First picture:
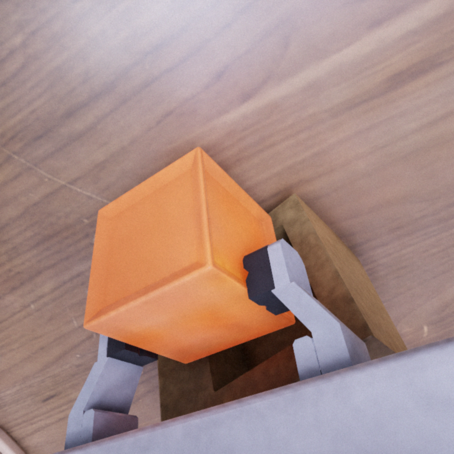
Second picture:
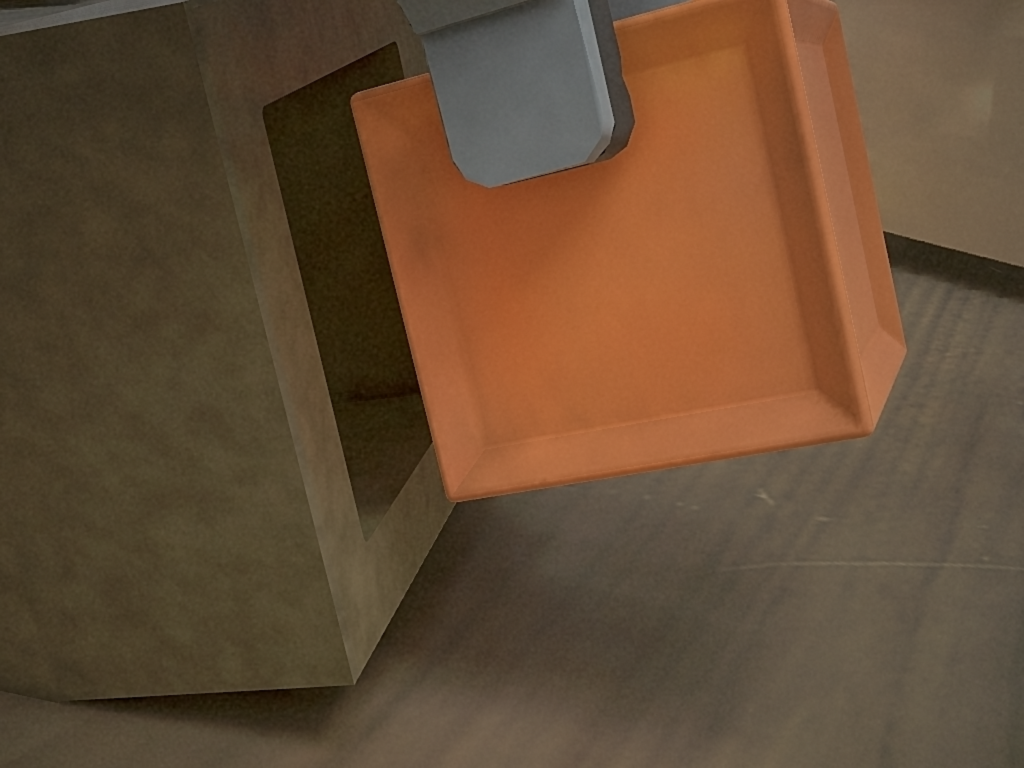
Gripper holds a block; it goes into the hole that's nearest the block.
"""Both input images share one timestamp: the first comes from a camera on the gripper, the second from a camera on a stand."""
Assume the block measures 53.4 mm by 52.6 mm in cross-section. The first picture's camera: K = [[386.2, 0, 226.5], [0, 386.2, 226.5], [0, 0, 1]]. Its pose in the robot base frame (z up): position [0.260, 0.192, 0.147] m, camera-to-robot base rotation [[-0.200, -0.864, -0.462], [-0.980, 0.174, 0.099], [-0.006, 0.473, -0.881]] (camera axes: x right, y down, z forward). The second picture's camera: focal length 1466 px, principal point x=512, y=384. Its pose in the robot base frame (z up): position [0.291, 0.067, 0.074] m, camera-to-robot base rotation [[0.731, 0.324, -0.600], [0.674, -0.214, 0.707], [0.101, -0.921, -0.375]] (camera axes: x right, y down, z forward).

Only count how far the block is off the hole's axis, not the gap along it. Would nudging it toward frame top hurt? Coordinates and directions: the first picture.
Yes

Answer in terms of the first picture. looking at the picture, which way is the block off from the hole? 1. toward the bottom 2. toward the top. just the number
2

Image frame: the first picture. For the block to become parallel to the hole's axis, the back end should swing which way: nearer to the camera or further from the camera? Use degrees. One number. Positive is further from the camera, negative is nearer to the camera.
7

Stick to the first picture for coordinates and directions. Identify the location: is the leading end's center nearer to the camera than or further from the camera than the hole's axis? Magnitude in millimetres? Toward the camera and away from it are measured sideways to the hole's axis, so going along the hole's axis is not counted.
3 mm further

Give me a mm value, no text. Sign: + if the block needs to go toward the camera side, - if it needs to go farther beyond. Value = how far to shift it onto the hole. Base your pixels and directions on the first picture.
3

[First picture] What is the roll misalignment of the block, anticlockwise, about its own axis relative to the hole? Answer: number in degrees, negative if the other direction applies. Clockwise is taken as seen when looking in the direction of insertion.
-10
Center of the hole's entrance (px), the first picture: x=250, y=302
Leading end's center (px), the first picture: x=230, y=288
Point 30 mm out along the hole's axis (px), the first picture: x=205, y=275
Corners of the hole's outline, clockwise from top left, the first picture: x=196, y=289, x=282, y=224, x=327, y=321, x=214, y=392
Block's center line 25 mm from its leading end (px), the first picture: x=194, y=265
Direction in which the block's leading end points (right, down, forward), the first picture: [0.56, 0.46, 0.68]
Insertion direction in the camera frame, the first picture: [0.65, 0.49, 0.58]
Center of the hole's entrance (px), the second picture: x=382, y=271
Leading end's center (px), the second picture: x=470, y=277
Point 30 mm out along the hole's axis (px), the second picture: x=587, y=244
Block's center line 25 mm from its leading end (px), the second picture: x=638, y=240
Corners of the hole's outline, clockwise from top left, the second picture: x=260, y=107, x=396, y=40, x=468, y=387, x=365, y=545
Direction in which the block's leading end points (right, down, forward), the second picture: [-0.92, 0.17, 0.36]
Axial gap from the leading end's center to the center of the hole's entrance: 12 mm
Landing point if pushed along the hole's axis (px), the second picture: x=388, y=287
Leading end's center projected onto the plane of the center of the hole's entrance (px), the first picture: x=247, y=298
